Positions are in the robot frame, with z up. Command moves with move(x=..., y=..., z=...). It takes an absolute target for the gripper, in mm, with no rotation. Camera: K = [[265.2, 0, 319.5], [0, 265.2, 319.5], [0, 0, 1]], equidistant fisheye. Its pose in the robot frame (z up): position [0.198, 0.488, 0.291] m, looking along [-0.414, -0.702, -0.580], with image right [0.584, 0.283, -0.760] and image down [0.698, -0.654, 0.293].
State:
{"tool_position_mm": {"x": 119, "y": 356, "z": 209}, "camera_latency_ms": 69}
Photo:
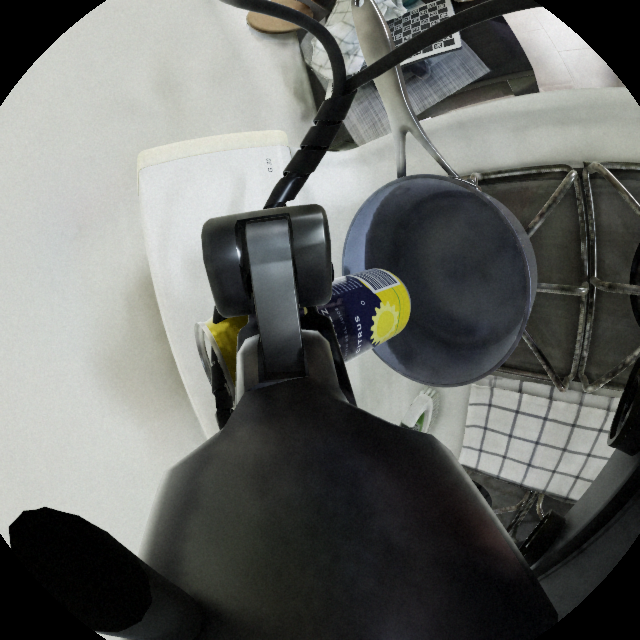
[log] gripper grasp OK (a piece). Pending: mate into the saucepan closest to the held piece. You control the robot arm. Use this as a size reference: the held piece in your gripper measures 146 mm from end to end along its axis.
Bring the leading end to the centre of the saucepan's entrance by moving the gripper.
move(x=136, y=386, z=208)
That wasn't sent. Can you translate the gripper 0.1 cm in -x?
move(x=118, y=356, z=209)
